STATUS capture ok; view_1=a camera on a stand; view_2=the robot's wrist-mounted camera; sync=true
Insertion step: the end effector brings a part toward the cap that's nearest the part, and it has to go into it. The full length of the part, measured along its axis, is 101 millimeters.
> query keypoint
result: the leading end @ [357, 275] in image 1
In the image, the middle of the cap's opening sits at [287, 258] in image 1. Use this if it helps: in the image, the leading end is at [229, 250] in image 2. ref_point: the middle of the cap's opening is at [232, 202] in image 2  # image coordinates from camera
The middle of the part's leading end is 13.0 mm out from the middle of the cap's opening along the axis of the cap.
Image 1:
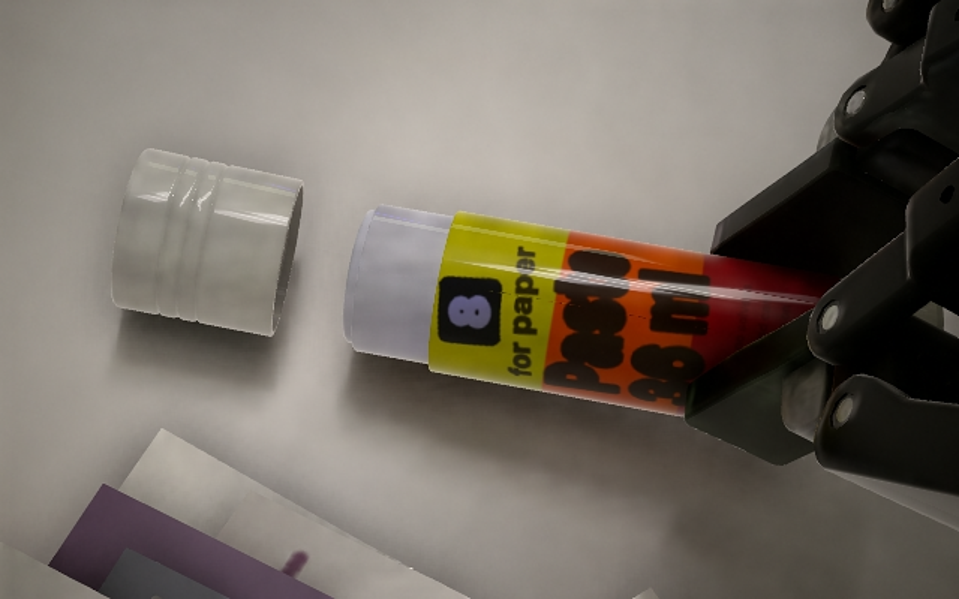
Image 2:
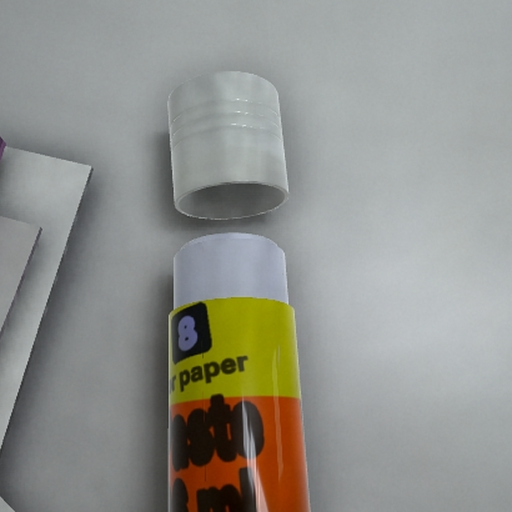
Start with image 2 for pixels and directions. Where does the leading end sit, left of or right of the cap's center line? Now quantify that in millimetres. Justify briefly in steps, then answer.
Leading end at [229, 250], cap at [232, 202]
Gap along the axis ≈ 13.0 mm
Pushed straight in, it lands at [224, 200]
Its miss has a component of 7.1 px left
Scale that way ≈ 3.98 px/mm
Offset = 7.1 / 3.98 = 1.8 mm
So: 1.8 mm left
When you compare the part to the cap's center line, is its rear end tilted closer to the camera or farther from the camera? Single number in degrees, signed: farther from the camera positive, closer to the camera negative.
-7
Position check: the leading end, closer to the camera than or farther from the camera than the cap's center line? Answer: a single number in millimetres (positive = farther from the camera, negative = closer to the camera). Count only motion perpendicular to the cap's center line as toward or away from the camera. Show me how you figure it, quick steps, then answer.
Image 2: leading end at [229, 250], cap at [232, 202]
Image 1: leading end at [357, 275], cap at [287, 258]
Let g be the gap along the axis, d the offset away from image 2's camera, and s the offset to the right in image 2
s ≈ -1.8 mm
In image 2 it looks 11.7 mm out along the axis: 0.95 g + 0.32 d = 11.7
In image 1 it looks 0.5 mm across the axis (down is positive): 0.5 d - 0.87 s = 0.5
Solving: g = 13.0 mm, d = -2.1 mm
So: -2.1
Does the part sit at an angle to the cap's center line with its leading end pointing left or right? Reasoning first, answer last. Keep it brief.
Leading end at [229, 250]
50 mm back along its center line: [238, 471]
If it were straight, that would be at [247, 468]
The difference has a component of 9.7 px left
At about 4.62 px/mm, that's 9.7 / 4.62 = 2.1 mm
Its rear end leans asin(2.1 / 50) = 2° that way, so its leading end points right
So: right
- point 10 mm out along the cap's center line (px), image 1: [342, 269]
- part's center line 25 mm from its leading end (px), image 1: [494, 299]
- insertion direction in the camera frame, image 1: [-0.98, -0.20, -0.04]
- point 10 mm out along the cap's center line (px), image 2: [235, 240]
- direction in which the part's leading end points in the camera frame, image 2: [-0.05, -0.93, 0.37]
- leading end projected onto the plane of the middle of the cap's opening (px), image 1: [286, 261]
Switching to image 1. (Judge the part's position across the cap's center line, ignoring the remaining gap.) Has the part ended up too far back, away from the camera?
No
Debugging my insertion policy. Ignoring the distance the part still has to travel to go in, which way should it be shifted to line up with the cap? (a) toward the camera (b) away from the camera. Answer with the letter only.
b
